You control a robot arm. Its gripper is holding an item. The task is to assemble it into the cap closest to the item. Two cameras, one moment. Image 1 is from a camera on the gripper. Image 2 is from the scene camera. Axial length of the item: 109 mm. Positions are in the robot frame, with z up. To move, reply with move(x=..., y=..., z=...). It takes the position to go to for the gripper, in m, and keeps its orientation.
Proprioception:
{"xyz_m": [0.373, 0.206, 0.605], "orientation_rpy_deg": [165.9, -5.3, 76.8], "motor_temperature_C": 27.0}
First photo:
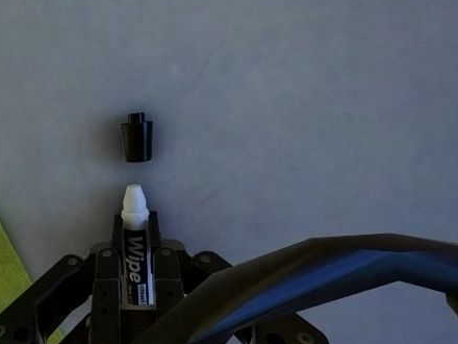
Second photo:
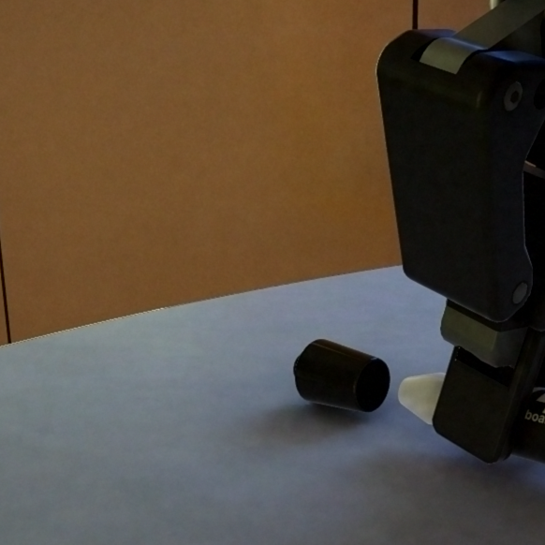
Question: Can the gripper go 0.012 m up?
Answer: move(x=0.373, y=0.206, z=0.617)
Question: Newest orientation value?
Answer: [165.9, -5.3, 76.8]
